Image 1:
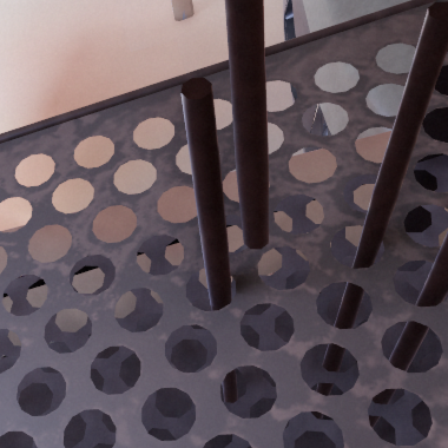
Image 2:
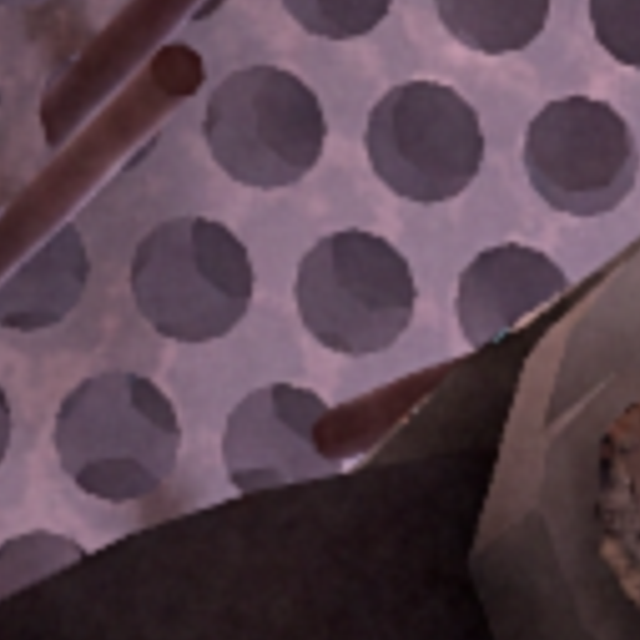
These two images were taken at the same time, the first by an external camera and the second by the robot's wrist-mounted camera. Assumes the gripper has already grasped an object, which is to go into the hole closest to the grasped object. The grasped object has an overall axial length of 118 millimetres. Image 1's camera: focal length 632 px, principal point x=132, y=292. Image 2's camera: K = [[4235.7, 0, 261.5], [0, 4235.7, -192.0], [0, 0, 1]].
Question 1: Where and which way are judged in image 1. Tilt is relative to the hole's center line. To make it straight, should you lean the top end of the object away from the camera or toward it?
away
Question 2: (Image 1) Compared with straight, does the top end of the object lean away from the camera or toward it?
toward
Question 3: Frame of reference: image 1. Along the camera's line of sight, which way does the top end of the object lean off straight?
Toward the camera
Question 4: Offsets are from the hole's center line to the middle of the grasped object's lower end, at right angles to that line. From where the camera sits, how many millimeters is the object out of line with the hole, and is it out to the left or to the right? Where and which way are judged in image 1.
1 mm, to the left
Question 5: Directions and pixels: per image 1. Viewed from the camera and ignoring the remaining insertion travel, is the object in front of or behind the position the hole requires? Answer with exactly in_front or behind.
behind
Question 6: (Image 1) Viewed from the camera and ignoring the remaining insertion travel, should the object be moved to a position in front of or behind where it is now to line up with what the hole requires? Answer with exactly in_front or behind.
in_front
